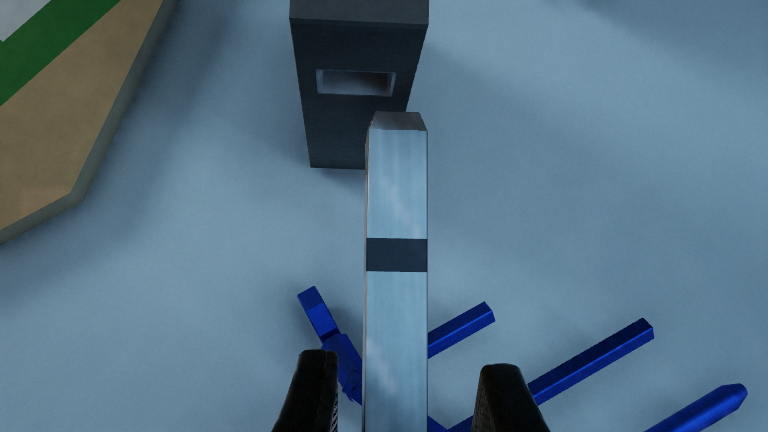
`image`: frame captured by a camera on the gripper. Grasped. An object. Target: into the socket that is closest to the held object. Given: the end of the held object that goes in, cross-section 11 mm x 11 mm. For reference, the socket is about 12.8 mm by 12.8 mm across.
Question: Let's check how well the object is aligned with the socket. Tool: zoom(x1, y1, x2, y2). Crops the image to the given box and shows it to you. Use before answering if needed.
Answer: zoom(220, 0, 590, 370)
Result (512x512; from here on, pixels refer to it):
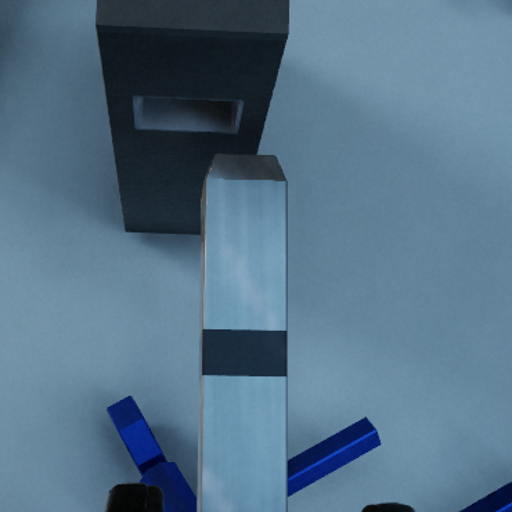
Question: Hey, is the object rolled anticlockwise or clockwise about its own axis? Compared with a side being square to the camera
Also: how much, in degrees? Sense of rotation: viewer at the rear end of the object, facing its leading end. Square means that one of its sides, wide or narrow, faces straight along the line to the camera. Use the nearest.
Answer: 4° clockwise
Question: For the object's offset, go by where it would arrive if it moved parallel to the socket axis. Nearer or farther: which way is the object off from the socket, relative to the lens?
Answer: Farther
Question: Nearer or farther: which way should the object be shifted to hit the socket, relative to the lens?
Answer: Nearer
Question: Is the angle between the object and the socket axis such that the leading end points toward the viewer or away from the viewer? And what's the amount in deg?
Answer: 1° away
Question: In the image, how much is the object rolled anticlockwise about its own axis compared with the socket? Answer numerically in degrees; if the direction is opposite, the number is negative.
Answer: -1
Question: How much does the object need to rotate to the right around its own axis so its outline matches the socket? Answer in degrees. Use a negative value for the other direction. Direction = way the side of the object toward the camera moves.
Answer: -1
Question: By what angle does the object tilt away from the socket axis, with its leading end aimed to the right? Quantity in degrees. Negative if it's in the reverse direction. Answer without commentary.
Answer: -1
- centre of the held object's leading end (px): x=243, y=162
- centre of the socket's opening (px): x=187, y=115
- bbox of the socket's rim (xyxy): [137, 97, 239, 132]
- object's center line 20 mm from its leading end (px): x=242, y=306
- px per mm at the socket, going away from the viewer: 2.5
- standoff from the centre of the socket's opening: 3.7 mm
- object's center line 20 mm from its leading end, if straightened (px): x=239, y=306
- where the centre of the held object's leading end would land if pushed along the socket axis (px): x=243, y=136
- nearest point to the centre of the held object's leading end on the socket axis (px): x=186, y=142
